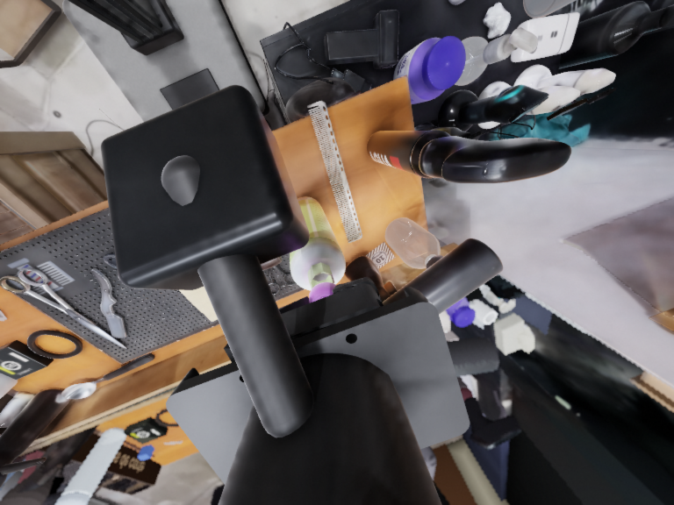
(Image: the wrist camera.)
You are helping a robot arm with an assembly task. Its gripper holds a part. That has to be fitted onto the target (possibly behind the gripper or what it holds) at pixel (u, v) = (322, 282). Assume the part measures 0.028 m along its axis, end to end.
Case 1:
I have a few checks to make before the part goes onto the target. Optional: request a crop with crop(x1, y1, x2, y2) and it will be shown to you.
crop(270, 230, 370, 330)
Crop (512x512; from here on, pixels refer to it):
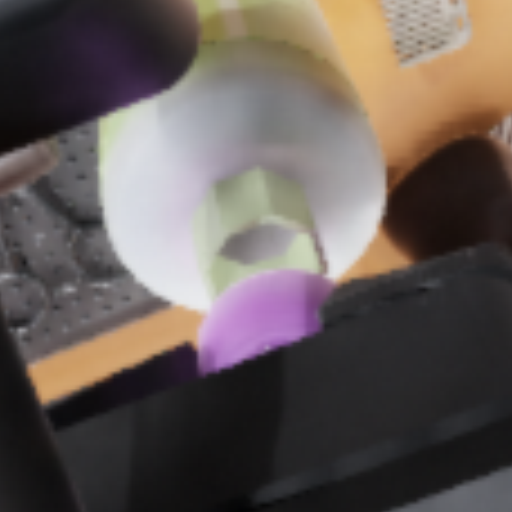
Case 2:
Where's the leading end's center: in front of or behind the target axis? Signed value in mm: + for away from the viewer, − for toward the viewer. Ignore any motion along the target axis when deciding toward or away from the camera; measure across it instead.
8.8
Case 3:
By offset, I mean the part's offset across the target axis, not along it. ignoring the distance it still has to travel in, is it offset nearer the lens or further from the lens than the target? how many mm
further from the lens, 8.8 mm
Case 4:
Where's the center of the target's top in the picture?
(264, 270)
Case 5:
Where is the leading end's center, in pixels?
(280, 331)
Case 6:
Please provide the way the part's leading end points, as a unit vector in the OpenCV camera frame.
[-0.17, -0.48, 0.86]
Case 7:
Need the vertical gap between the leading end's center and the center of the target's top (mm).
5.8 mm
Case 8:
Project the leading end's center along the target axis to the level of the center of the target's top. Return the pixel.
(275, 310)
